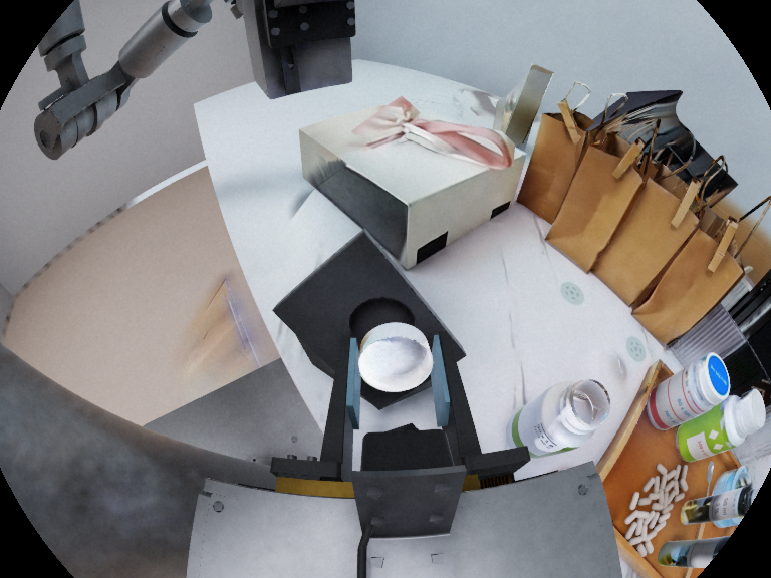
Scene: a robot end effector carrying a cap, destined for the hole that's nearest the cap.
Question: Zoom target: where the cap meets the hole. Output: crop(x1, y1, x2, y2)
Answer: crop(340, 250, 500, 410)
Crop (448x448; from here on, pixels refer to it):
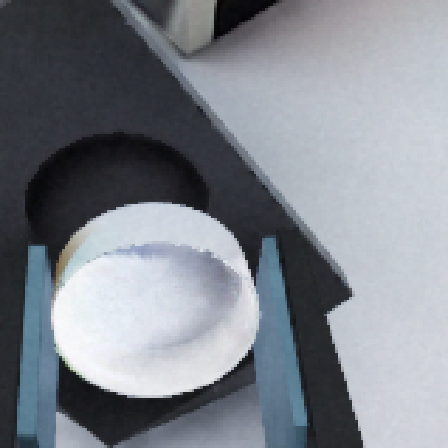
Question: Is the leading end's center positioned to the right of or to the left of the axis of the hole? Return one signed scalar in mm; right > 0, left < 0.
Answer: 6.3
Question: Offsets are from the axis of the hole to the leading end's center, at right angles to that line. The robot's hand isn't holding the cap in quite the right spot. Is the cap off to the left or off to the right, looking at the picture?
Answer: It's off to the right.
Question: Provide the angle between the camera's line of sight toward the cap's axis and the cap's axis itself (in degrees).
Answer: 38.9°
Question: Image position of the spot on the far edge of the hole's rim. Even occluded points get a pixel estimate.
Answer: (122, 299)
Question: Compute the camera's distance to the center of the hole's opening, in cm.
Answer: 17.4 cm
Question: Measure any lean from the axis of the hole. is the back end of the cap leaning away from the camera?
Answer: yes
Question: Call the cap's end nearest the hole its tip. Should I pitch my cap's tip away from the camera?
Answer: Yes.
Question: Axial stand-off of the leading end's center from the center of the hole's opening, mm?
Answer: 14.6 mm
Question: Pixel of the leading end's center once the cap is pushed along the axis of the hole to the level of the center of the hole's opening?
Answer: (148, 244)
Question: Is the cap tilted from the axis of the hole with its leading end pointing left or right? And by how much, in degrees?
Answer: Right, 0.6°
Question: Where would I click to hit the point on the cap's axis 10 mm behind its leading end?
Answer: (153, 313)
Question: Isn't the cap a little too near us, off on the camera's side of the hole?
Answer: No
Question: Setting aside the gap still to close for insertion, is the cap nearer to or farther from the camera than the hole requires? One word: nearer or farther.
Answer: farther
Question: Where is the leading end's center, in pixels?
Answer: (151, 280)
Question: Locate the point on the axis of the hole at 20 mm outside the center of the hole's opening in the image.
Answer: (118, 270)
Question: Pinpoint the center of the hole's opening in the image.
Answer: (116, 220)
